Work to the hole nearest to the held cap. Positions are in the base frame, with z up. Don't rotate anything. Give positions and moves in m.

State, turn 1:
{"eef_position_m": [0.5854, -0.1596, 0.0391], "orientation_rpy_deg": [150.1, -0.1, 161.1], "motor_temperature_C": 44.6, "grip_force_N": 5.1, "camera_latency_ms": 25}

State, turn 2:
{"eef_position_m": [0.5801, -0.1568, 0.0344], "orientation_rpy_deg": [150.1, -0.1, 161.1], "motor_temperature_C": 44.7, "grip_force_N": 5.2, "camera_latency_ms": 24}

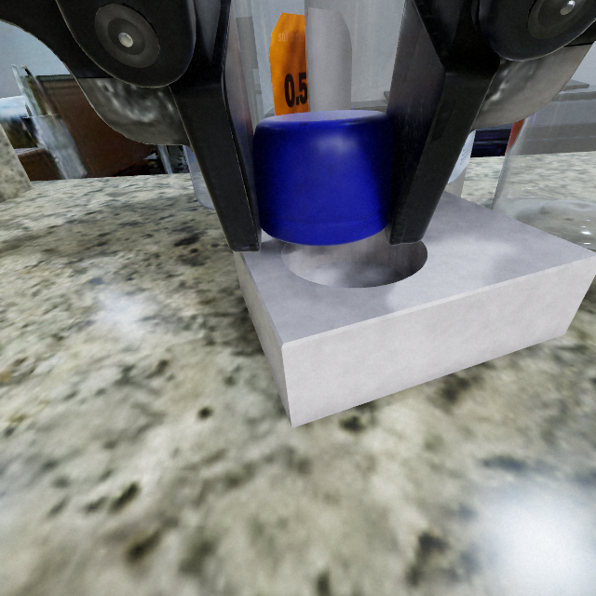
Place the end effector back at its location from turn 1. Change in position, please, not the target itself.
[0.0053, -0.0028, 0.0047]
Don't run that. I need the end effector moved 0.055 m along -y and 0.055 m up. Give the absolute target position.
[0.5801, -0.2118, 0.0894]
